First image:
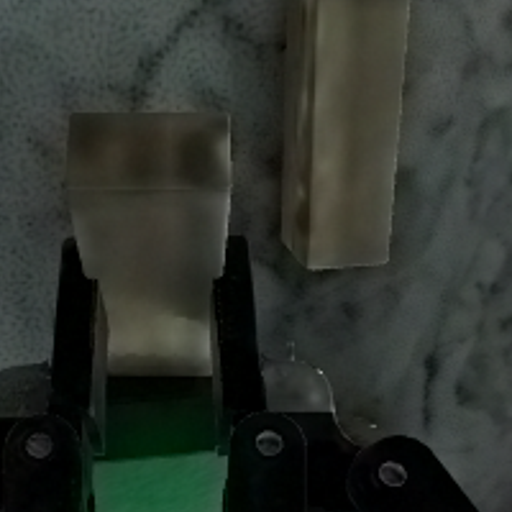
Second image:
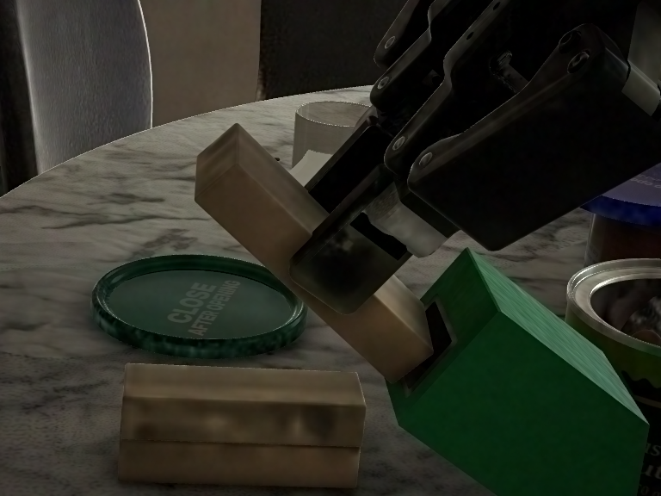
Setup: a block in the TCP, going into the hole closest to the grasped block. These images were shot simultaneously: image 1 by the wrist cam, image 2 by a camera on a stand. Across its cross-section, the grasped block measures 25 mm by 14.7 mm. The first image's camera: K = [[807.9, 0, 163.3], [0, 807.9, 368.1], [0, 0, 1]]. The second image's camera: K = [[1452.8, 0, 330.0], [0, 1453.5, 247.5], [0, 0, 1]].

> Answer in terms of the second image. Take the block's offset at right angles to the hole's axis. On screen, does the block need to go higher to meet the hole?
Yes

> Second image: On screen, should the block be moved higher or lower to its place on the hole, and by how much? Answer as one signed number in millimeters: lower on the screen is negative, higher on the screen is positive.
+2 mm

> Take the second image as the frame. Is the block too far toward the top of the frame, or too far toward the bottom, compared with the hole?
Too far toward the bottom

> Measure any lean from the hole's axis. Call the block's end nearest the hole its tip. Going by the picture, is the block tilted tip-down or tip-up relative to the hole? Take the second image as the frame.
tip-down

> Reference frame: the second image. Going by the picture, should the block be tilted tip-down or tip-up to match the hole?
tip-up

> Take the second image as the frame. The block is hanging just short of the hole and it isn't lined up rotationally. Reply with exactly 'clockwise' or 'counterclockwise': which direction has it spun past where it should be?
clockwise

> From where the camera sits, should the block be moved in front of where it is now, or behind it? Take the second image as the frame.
in front

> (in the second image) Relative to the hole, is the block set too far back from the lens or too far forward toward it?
Too far back from the lens, 3 mm.

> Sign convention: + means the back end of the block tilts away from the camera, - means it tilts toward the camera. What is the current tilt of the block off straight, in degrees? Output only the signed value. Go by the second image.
-7
